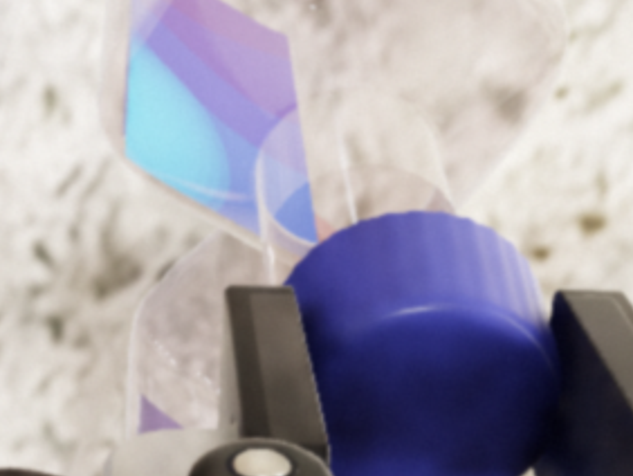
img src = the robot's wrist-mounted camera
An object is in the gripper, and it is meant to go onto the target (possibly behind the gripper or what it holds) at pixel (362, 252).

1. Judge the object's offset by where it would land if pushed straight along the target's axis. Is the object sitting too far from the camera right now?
No

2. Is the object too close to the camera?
Yes.

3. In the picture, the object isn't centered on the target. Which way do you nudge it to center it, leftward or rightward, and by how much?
Leftward, 3.4 mm

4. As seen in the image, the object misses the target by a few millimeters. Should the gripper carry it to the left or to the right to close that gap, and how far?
To the left, 3.4 mm

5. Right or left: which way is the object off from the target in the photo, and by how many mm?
Right, 3.4 mm

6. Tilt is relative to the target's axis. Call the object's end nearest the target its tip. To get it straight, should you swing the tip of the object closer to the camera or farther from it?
farther

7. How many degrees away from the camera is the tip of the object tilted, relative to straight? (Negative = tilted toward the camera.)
-2°
